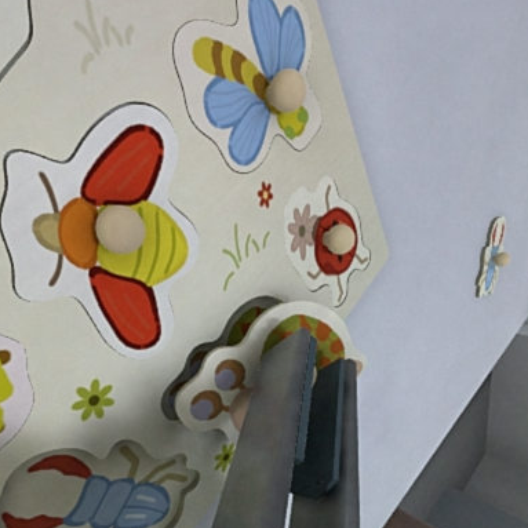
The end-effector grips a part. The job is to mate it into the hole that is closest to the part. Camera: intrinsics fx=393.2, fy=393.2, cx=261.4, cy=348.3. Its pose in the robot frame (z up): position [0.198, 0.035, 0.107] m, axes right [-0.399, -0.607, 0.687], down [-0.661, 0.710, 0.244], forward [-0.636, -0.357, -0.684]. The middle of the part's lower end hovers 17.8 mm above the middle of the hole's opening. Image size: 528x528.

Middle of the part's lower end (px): (275, 380)
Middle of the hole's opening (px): (243, 370)
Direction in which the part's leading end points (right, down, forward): [-0.34, -0.15, 0.93]
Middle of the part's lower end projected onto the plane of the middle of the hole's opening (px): (243, 367)

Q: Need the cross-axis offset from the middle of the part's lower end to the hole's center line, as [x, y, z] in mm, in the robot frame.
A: [-0.9, 0.9, 0.0]

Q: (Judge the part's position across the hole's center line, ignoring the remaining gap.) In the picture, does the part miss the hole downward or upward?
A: It misses upward in the picture.

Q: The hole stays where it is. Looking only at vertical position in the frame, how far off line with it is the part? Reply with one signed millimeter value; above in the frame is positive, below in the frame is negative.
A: +1.2 mm

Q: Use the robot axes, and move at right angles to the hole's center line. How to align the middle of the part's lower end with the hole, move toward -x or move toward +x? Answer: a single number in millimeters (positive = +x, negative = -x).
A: -0.9

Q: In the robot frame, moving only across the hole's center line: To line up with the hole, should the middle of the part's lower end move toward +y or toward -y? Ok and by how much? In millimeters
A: +y, 0.9 mm

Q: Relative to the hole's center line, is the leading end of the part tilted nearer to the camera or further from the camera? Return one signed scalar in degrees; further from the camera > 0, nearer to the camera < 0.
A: 24

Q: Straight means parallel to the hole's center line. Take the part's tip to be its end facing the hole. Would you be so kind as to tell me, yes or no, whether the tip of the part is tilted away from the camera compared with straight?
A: Yes

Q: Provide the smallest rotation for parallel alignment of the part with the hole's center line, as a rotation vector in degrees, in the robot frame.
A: [14, -21, 0]

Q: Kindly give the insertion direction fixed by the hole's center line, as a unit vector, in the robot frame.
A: [0.00, 0.00, -1.00]
